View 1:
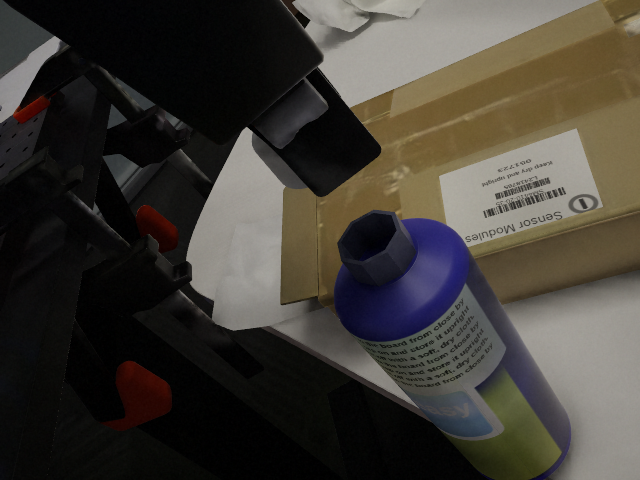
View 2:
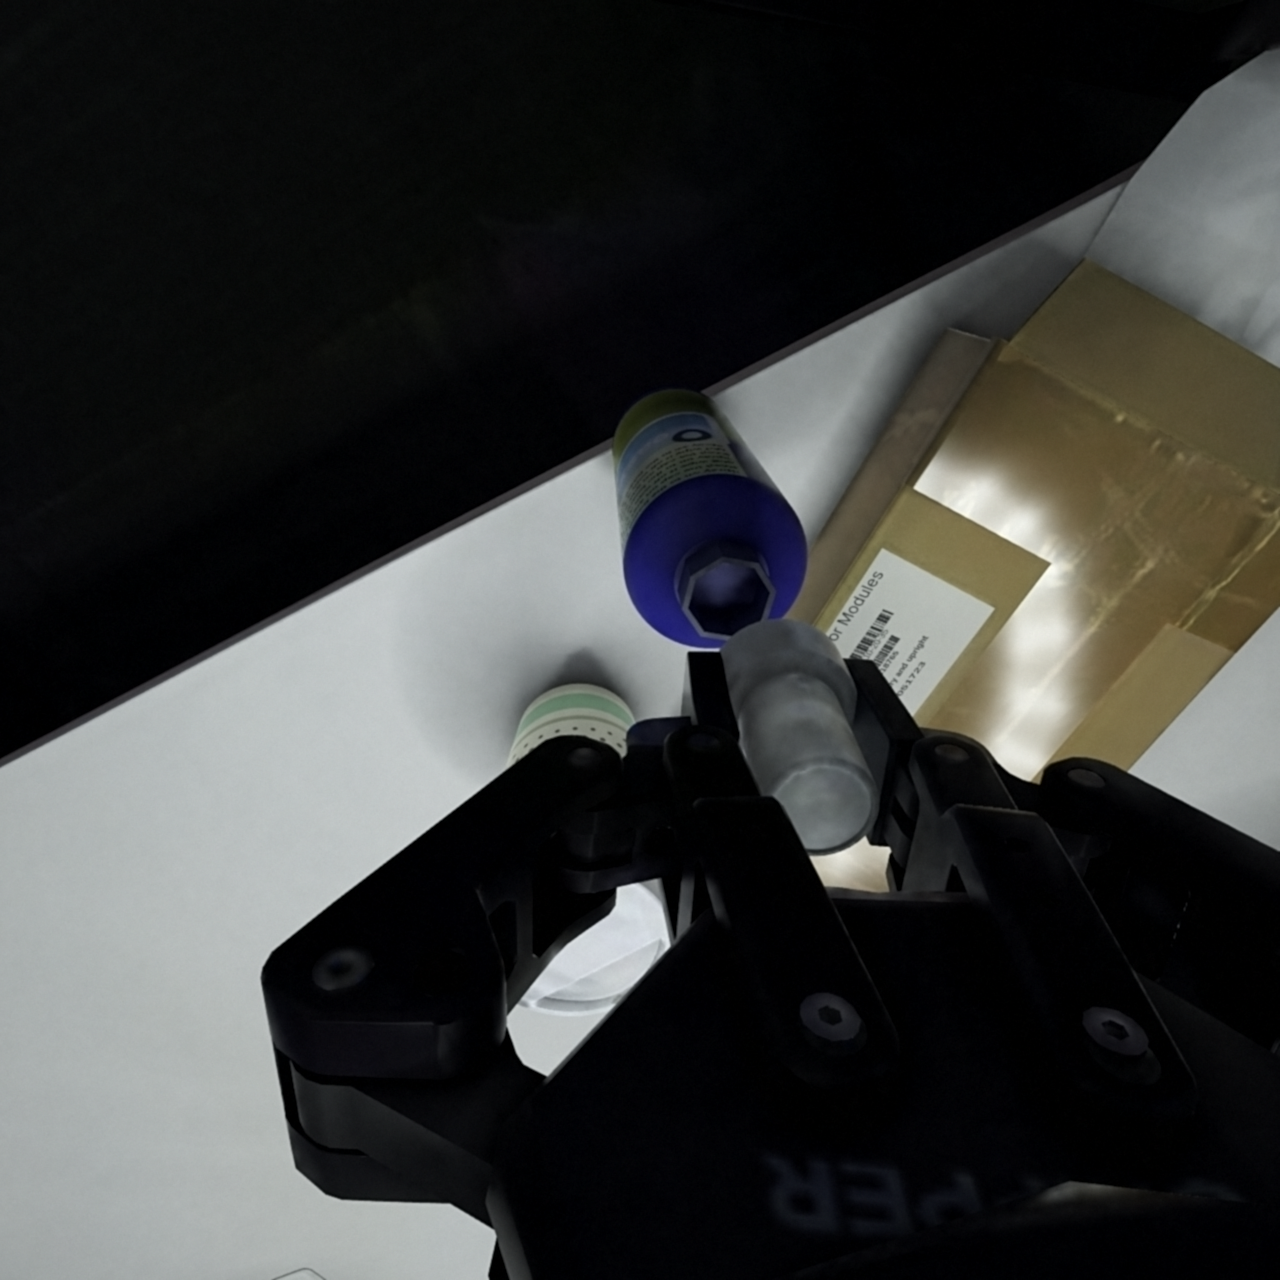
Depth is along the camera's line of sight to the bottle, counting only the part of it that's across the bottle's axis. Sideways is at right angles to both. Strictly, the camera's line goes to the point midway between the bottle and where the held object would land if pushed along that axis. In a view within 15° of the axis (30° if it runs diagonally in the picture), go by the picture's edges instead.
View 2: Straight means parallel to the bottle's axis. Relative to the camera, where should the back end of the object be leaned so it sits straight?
Away from the camera
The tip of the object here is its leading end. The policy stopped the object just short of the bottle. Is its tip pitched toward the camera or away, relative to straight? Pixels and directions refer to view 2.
Its tip is pitched away from the camera.
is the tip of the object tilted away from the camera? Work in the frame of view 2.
yes
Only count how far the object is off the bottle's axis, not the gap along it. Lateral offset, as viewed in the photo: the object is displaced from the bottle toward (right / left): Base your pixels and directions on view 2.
Right
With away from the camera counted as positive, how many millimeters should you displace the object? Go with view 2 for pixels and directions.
-4.9 mm
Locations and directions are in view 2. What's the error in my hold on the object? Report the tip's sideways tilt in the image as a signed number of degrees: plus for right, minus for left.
2°
